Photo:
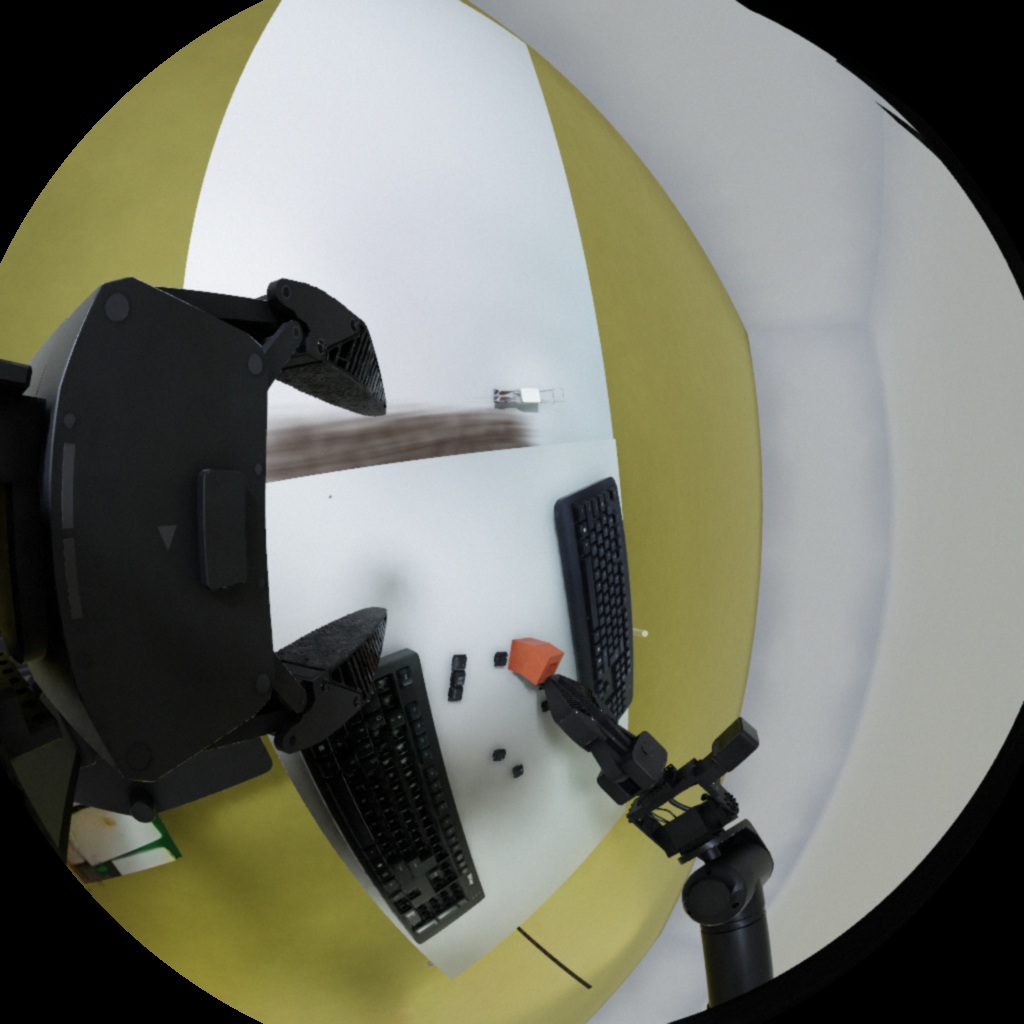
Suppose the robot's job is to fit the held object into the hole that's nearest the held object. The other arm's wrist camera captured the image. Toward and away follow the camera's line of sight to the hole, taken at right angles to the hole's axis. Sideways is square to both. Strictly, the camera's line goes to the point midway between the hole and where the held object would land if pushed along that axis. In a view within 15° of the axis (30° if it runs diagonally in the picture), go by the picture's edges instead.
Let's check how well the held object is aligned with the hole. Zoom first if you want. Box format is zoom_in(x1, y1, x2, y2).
zoom_in(470, 630, 570, 730)
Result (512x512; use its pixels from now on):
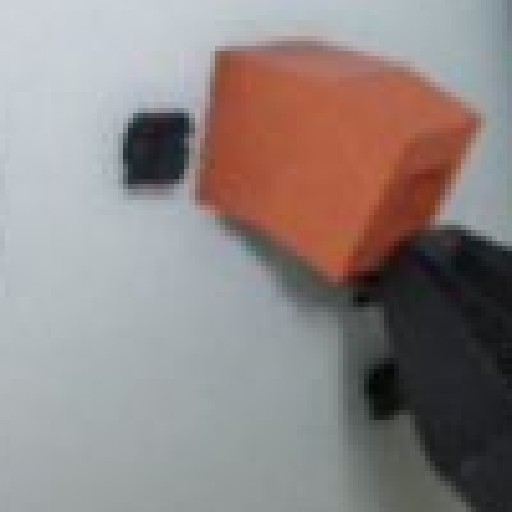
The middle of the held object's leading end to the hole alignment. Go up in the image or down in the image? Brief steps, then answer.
Leading end at (401, 248), hole at (410, 205)
Gap along the axis ≈ 3.1 mm
Pushed straight in, it lands at (391, 241)
Its miss has a component of 40.8 px down in the image
Scale that way ≈ 4.25 px/mm
Offset = 40.8 / 4.25 = 9.6 mm
Answer: Up
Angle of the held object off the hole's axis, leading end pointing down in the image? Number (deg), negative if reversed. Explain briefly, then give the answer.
Leading end at (401, 248)
10 mm back along its center line: (436, 270)
If it were straight, that would be at (434, 271)
The difference has a component of 2.2 px up in the image
At about 4.28 px/mm, that's 2.2 / 4.28 = 0.5 mm
Its rear end leans asin(0.5 / 10) = 3° that way, so its leading end points down in the image
Answer: 3
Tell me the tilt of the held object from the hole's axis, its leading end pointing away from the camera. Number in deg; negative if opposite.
-8
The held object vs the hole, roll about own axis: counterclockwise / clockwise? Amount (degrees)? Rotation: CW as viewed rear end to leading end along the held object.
Unclear from this view: somewhere between 18 deg clockwise and 13 deg counterclockwise. A closer look or another angle would help.
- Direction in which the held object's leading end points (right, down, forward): [-0.79, -0.37, 0.50]
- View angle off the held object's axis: 77 deg
